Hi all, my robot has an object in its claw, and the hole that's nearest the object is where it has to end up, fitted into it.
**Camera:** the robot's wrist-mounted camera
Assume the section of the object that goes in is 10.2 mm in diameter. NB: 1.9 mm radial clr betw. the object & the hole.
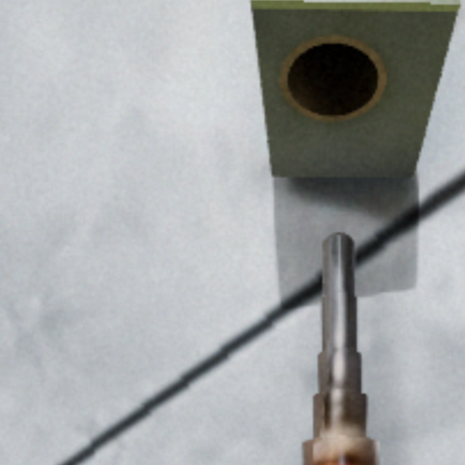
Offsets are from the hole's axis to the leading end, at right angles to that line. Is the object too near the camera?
No
